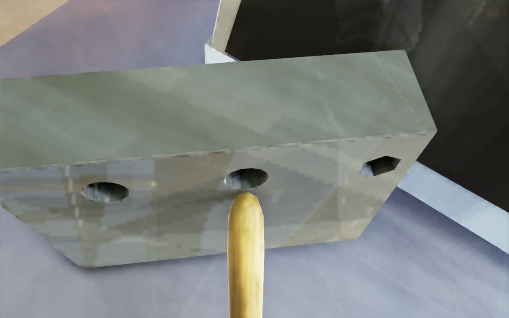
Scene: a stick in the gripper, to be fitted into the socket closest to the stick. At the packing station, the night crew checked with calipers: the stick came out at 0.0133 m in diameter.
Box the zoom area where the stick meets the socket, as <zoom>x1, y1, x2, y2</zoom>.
<zoom>110, 98, 330, 318</zoom>
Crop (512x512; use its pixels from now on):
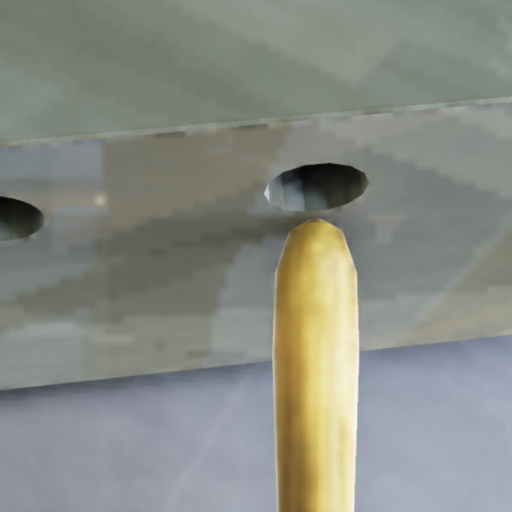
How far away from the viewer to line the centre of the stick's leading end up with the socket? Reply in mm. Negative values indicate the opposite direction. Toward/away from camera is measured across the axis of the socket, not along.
-10
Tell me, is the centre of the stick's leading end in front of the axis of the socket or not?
no
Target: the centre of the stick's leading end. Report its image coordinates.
(316, 222)
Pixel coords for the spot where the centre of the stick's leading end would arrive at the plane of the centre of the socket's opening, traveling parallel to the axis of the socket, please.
(315, 216)
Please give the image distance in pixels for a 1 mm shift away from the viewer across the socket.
2.9
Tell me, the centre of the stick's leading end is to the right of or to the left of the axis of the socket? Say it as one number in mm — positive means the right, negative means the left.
-1
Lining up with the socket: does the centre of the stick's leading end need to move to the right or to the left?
right
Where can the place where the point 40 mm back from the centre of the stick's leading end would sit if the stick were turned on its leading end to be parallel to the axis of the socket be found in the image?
(345, 472)
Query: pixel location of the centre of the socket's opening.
(316, 188)
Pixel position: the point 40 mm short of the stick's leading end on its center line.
(315, 474)
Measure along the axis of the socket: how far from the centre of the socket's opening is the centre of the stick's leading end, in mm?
1 mm
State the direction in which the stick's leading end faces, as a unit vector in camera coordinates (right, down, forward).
[-0.01, -0.86, 0.50]
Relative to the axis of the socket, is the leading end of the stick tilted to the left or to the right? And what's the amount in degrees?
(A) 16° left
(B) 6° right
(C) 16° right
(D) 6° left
B
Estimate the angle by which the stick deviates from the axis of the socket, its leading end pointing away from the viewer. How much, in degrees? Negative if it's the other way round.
+1
